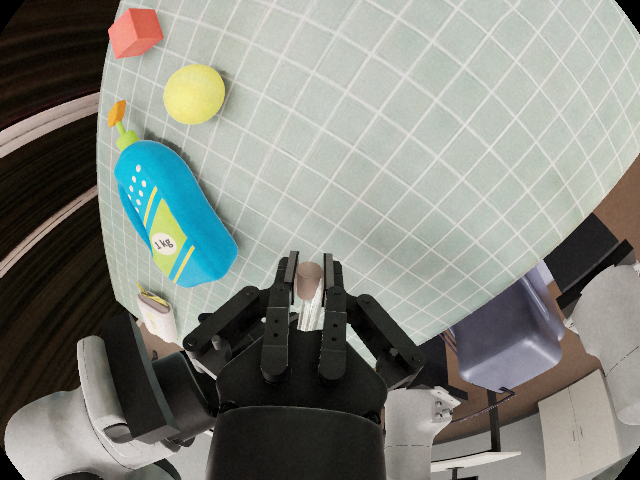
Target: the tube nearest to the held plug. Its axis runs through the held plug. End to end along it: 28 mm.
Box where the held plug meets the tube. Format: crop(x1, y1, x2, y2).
crop(270, 240, 370, 340)
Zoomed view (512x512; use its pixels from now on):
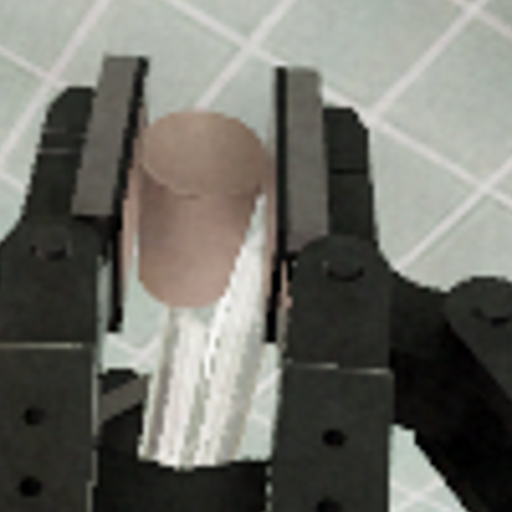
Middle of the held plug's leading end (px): (184, 275)
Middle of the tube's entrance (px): (224, 284)
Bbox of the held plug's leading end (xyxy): [136, 239, 231, 311]
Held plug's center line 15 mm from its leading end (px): (194, 210)
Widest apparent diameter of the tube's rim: 101 px
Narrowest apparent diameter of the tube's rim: 77 px
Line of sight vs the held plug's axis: 42°
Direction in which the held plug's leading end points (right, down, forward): [-0.14, 0.80, 0.58]
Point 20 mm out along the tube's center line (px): (241, 204)
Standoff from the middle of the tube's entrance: 4.5 mm
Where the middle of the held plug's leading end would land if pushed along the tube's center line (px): (181, 291)
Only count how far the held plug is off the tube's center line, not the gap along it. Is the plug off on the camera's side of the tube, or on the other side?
the camera's side
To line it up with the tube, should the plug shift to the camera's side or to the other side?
the other side
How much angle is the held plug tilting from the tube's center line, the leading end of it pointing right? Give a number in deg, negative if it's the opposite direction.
1
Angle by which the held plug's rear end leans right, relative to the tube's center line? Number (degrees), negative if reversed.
-1
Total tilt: 3°
